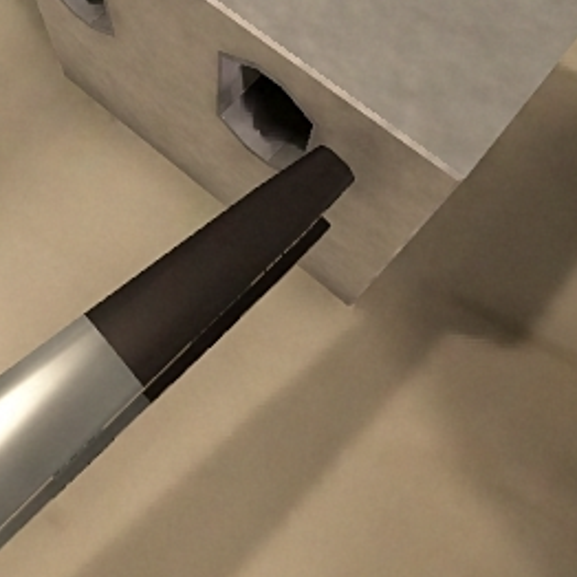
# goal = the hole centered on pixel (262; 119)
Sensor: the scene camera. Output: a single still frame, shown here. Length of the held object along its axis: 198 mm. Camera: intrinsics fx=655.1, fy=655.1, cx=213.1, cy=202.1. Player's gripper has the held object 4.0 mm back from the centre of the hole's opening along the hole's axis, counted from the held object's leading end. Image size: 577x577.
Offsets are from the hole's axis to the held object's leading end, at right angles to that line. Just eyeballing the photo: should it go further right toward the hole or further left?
It should go further left.

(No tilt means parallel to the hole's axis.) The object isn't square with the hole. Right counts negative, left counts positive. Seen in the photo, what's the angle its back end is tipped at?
8°

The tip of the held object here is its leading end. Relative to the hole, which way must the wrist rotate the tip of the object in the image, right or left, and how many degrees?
Left, 8 degrees

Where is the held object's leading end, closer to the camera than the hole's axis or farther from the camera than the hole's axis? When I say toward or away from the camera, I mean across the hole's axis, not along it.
Closer

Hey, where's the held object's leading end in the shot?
[325, 189]

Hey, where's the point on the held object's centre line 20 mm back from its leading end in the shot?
[194, 299]

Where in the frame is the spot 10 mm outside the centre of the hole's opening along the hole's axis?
[210, 173]

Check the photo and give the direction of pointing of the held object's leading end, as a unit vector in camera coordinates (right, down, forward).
[0.75, -0.59, 0.29]

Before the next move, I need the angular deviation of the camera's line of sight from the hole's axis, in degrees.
66

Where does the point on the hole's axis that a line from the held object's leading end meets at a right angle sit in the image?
[241, 141]

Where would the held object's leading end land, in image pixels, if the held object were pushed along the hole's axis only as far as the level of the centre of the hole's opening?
[346, 165]

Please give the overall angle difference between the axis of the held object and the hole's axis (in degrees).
8
